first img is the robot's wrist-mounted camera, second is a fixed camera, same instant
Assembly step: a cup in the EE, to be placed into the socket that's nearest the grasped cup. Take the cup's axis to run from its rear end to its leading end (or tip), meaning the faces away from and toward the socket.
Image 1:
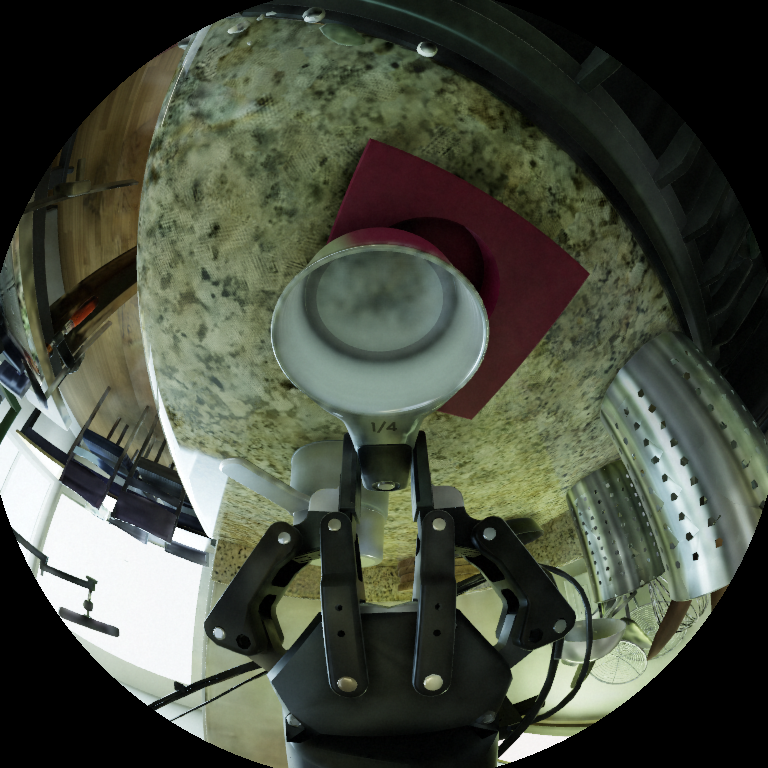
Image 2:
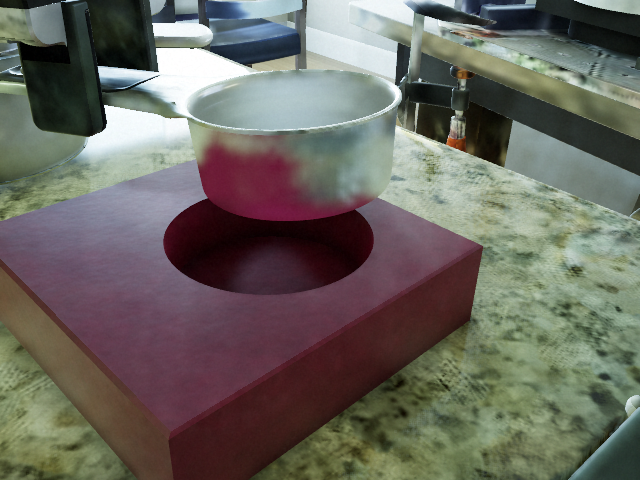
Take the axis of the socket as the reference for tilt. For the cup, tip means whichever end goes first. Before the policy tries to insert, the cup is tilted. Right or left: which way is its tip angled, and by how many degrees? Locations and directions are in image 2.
Right, 4 degrees
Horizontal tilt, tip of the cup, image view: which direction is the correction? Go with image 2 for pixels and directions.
Left
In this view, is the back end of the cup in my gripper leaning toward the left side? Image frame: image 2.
Yes
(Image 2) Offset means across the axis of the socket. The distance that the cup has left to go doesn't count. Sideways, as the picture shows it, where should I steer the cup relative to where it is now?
Further left
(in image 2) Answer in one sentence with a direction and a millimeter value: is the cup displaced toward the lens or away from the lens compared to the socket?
It is displaced 16 mm away from the lens.
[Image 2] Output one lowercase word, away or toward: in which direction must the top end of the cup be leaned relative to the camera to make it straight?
toward
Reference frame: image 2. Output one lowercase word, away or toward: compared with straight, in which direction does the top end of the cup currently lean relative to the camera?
away
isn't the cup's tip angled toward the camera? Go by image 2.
yes
